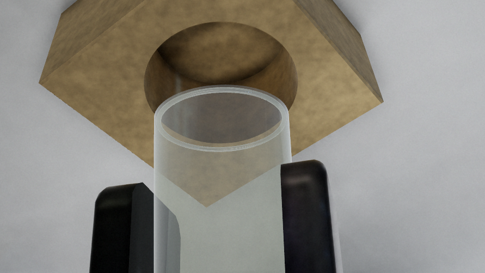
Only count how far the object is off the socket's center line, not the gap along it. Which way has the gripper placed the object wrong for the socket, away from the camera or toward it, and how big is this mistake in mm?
Away from the camera, 3.2 mm.
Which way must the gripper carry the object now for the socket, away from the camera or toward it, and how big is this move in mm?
Toward the camera, 3.2 mm.
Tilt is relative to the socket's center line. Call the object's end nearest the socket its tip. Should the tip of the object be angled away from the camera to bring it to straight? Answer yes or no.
yes
